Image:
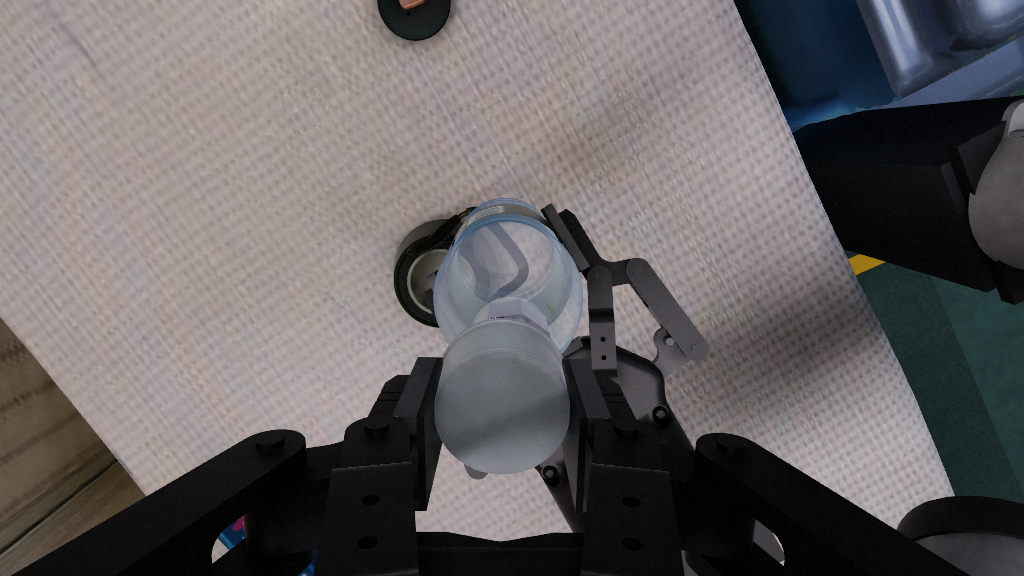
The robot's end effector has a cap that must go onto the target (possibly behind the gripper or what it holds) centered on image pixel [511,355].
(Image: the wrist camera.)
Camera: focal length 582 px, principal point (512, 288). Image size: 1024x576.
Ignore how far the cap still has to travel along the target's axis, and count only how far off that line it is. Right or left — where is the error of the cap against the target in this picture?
Left
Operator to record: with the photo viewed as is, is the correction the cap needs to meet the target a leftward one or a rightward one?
Rightward
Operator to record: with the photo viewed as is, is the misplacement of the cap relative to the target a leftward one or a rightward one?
Leftward
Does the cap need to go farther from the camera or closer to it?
Farther from the camera, by 1.7 mm.
